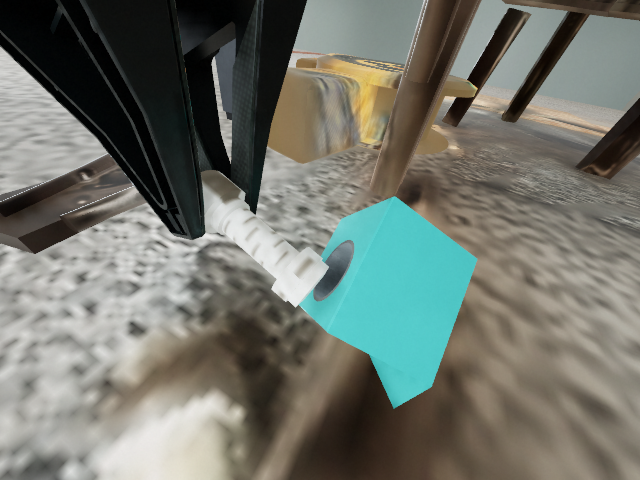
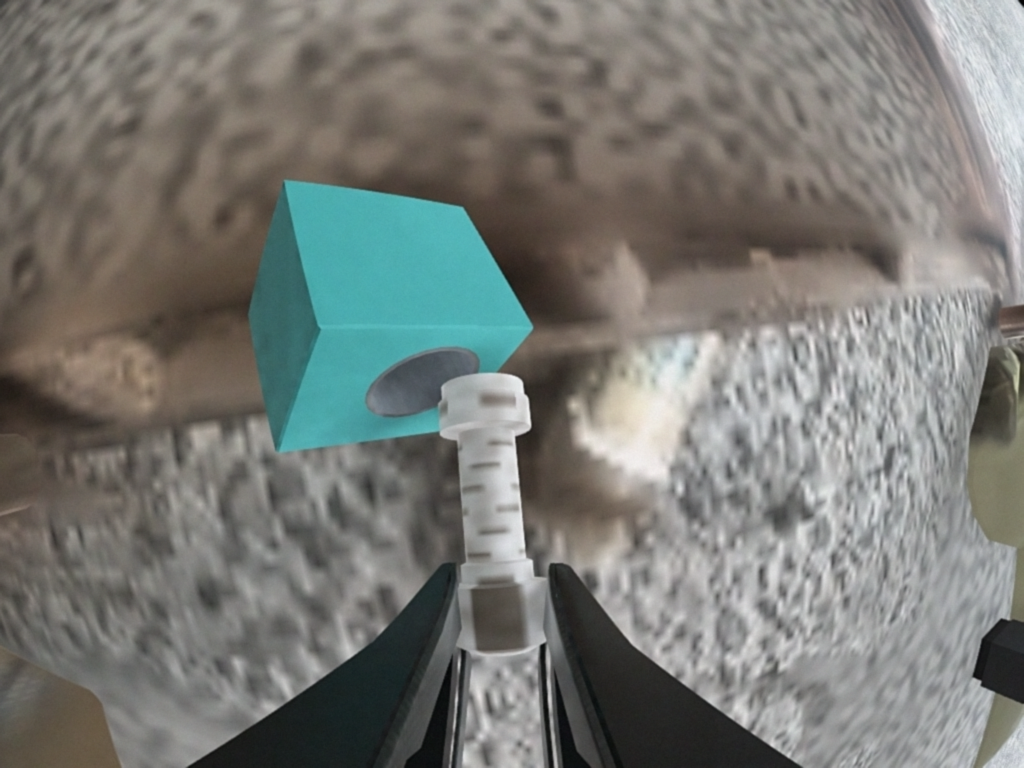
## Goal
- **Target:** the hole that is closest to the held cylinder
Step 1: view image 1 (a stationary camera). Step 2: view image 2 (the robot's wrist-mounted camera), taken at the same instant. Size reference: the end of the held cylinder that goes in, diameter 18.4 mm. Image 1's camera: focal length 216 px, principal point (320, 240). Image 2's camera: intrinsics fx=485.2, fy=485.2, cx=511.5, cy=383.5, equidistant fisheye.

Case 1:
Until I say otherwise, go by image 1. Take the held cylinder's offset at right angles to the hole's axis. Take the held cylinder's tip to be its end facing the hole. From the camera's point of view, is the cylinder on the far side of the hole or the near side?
The near side

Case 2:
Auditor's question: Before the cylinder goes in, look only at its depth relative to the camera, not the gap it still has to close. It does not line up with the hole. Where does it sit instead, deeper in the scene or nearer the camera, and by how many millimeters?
Nearer the camera, 6.9 mm

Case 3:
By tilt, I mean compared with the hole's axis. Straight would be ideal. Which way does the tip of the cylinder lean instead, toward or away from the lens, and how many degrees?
Toward the lens, 18.8°

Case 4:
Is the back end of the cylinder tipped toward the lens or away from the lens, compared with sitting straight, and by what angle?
Away from the lens, 18.8°

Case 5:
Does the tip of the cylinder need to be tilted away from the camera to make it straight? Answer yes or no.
yes

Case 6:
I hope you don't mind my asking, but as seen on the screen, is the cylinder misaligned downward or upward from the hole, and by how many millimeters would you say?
Downward, 8.8 mm

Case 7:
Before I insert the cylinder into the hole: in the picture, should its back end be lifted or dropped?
Dropped

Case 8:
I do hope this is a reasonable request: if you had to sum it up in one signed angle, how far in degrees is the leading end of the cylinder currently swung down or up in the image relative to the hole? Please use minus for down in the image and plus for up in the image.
-9.9°

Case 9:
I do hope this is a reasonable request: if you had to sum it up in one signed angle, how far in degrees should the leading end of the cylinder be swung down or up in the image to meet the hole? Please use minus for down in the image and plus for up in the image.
+9.9°
